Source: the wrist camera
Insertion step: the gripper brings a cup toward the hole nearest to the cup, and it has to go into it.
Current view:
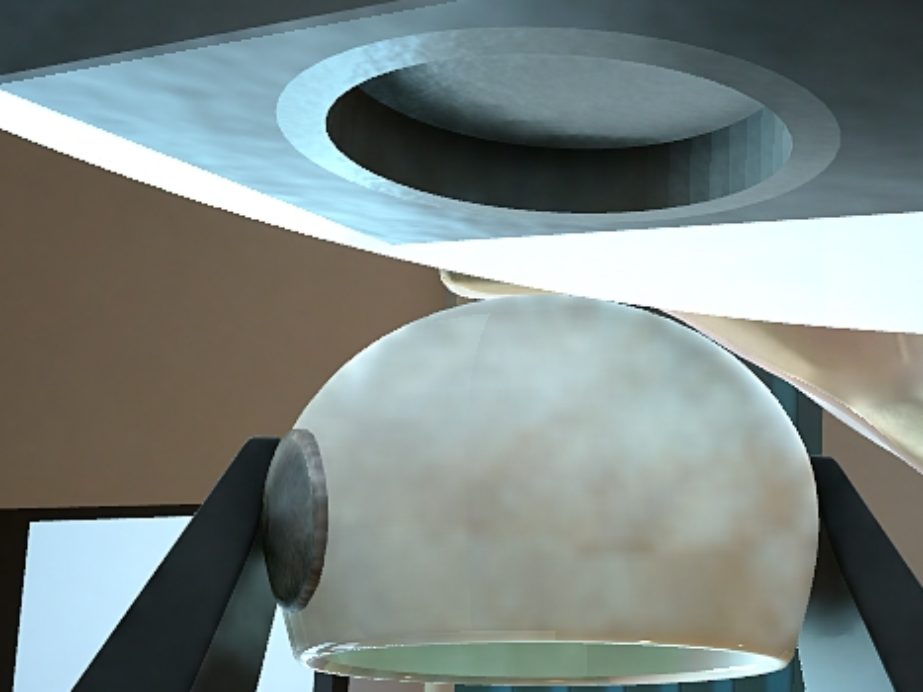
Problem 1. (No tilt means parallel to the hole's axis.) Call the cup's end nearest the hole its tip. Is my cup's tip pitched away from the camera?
Yes.
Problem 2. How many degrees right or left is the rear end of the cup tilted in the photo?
2° right.
